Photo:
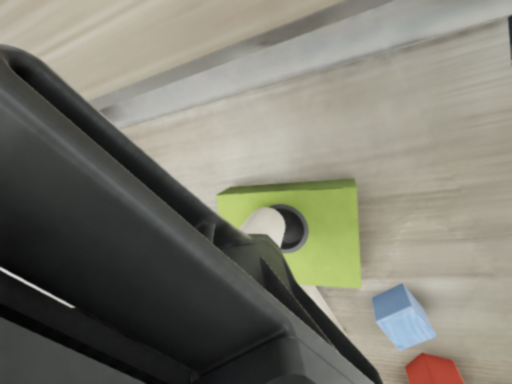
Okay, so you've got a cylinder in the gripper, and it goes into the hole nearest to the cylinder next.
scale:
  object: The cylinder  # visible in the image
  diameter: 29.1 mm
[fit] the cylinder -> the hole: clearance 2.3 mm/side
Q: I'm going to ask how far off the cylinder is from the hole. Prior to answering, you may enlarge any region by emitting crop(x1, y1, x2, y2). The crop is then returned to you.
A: crop(210, 150, 340, 280)
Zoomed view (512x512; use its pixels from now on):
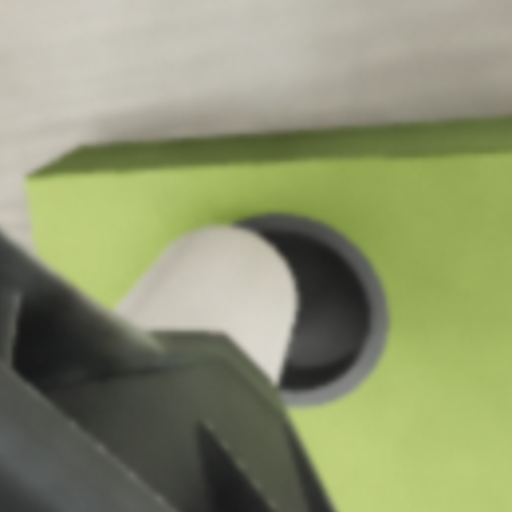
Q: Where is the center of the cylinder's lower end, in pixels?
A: (221, 297)
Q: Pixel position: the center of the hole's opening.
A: (283, 312)
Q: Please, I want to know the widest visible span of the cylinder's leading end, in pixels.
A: 150
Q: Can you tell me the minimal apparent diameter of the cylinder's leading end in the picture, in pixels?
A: 141
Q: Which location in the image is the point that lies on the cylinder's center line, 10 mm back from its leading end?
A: (213, 313)
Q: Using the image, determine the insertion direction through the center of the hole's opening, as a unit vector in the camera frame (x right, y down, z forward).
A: [0.30, -0.23, 0.92]
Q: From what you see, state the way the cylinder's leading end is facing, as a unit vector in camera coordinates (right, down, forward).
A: [0.19, -0.16, 0.97]
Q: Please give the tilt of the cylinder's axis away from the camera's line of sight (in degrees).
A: 19
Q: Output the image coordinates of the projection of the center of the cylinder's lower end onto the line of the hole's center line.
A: (279, 319)
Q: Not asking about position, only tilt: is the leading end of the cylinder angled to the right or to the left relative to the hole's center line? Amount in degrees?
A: 7° left
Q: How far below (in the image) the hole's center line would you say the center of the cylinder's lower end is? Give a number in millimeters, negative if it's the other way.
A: -3.0
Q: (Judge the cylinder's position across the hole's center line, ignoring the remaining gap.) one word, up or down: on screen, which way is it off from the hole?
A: up
